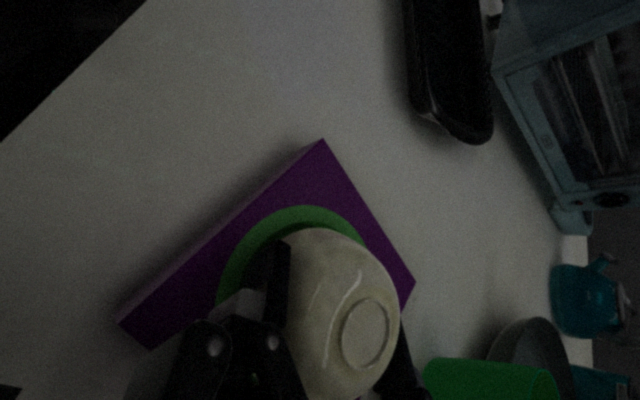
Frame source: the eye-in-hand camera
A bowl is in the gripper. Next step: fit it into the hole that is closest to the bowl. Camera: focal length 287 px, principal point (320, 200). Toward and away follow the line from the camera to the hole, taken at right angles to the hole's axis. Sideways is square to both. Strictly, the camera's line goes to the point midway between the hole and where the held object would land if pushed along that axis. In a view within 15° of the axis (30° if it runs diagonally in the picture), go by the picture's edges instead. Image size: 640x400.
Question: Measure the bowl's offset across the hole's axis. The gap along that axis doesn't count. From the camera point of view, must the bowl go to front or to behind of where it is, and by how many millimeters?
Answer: To behind, 2 mm

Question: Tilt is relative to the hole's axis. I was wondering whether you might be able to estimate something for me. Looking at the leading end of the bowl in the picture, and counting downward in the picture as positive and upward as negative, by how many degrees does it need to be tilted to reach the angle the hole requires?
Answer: +6°

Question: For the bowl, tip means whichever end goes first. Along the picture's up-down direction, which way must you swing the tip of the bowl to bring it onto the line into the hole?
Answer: Downward

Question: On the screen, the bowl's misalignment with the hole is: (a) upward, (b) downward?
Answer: (b) downward

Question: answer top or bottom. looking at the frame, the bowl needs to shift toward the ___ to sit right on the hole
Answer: top
